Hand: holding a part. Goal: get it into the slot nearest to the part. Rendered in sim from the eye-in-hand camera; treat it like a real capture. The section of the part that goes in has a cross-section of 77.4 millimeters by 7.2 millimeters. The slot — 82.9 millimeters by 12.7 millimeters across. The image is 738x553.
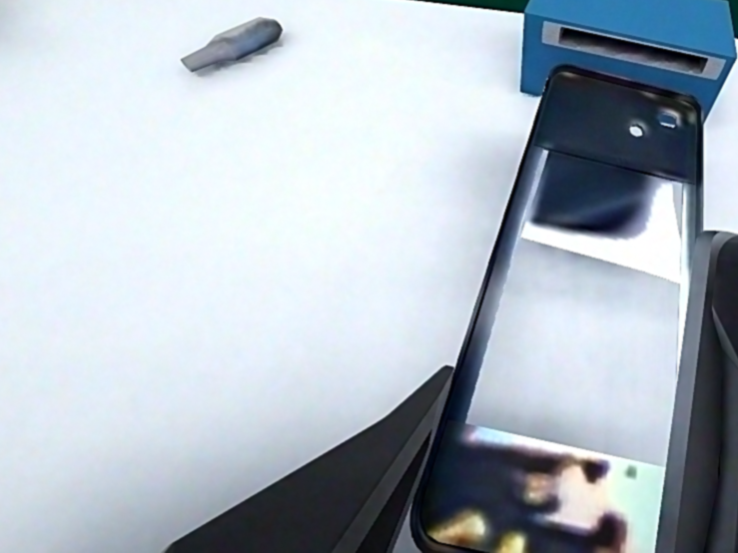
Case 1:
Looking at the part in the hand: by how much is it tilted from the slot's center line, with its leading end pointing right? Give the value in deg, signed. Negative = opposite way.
+1.1
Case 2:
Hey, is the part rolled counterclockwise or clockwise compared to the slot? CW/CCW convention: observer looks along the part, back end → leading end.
Clockwise
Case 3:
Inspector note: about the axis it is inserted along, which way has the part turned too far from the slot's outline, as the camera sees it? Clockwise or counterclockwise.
clockwise
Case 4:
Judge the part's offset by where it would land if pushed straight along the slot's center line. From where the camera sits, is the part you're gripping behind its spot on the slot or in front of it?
In front
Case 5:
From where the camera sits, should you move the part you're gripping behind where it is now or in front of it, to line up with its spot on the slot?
Behind
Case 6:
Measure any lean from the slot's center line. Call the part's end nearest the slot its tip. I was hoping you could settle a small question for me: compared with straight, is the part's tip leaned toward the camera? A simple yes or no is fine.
Yes
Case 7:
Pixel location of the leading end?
[627, 82]
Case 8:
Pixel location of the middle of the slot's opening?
[632, 51]
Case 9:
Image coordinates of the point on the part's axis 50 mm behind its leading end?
[614, 170]
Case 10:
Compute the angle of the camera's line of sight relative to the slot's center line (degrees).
38.6 degrees
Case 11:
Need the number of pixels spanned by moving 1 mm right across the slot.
1.8
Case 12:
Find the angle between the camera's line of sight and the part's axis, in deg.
49.2 degrees
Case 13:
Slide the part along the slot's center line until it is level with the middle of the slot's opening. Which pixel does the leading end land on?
[632, 46]
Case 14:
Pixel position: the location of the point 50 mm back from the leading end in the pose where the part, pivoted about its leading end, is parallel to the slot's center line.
[617, 163]
